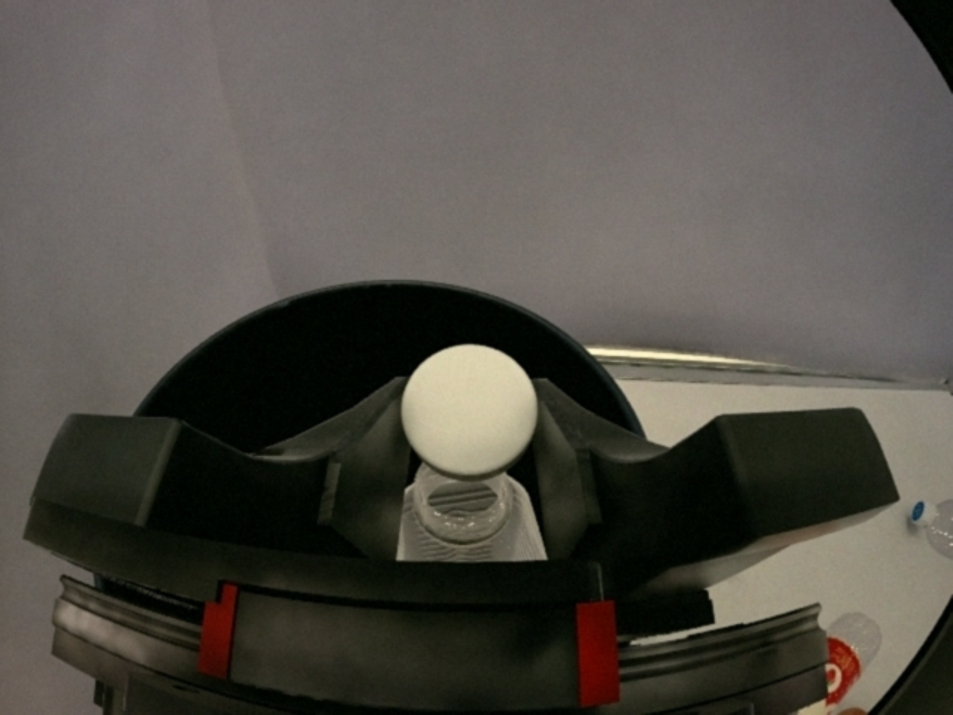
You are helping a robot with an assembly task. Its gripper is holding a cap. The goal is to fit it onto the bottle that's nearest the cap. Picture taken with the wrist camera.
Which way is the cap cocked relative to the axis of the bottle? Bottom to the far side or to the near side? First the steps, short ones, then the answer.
If it were straight, the cap would be seen about 39° from end-on
It's seen about 15° from end-on
Its top leans 39 - 15 = 24° to the near side, so its bottom points to the far side
Answer: far side
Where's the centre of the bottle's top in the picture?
(461, 479)
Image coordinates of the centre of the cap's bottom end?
(470, 418)
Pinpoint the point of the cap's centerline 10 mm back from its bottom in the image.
(469, 408)
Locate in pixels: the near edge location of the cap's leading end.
(473, 481)
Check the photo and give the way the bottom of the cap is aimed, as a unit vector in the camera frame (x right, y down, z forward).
[0.01, 0.39, 0.92]
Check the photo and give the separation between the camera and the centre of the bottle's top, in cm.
17.3 cm
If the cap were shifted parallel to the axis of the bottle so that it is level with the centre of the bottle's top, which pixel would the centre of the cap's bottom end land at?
(471, 483)
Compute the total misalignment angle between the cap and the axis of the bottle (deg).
24
